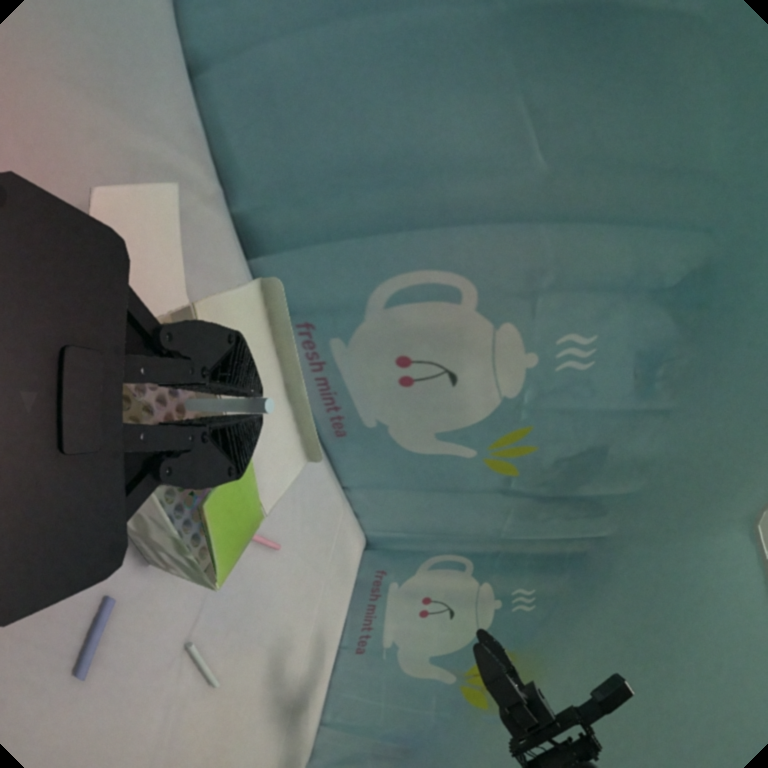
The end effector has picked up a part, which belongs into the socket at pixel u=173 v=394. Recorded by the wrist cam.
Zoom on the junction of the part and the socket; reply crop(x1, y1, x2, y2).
crop(140, 350, 240, 450)
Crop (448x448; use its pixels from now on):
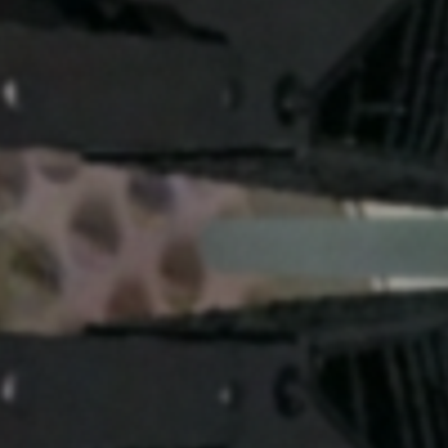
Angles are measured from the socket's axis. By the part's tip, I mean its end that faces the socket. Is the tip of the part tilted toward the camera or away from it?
away
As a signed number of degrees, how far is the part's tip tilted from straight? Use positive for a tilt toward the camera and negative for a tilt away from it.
-5°
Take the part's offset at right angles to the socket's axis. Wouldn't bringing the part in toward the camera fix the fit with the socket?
Yes
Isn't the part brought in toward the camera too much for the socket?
No
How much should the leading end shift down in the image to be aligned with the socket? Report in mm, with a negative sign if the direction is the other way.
-6.4
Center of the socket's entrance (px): (148, 200)
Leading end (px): (217, 245)
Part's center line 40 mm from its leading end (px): (403, 248)
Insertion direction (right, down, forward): [-0.97, 0.02, 0.26]
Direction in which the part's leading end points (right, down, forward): [-0.94, 0.03, 0.34]
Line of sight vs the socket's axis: 42 degrees
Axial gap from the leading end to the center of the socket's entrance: 2.4 mm
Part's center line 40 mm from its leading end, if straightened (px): (419, 248)
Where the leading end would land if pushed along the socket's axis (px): (206, 245)
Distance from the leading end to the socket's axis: 13.6 mm
